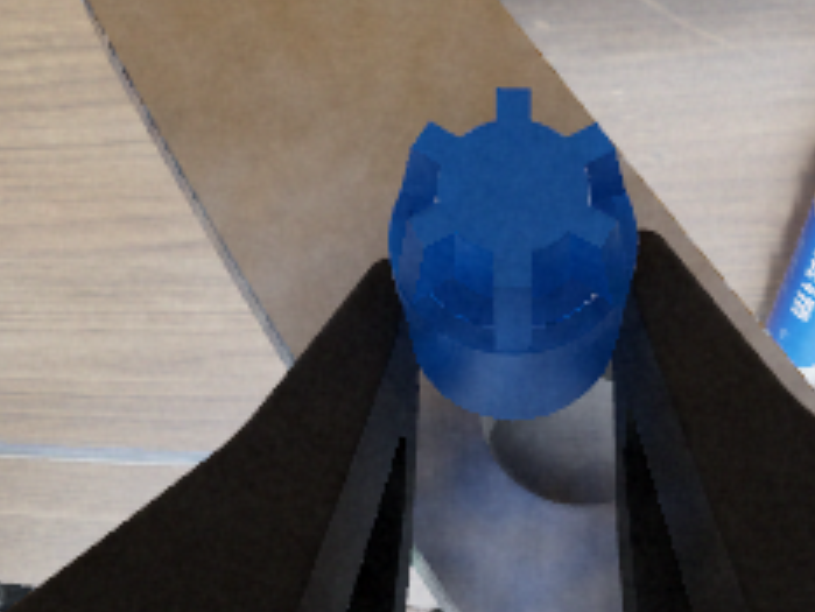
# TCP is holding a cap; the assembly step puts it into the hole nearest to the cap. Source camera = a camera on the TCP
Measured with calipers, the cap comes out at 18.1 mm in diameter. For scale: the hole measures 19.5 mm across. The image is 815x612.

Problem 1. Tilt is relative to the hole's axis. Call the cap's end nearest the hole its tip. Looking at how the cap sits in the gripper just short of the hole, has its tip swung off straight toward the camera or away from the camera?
Its tip has swung 3° away from the camera.
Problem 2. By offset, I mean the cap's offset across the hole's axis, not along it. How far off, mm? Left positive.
6 mm
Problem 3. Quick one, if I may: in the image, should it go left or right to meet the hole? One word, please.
right
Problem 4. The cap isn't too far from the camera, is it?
Yes, it is.
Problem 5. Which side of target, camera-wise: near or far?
Far.
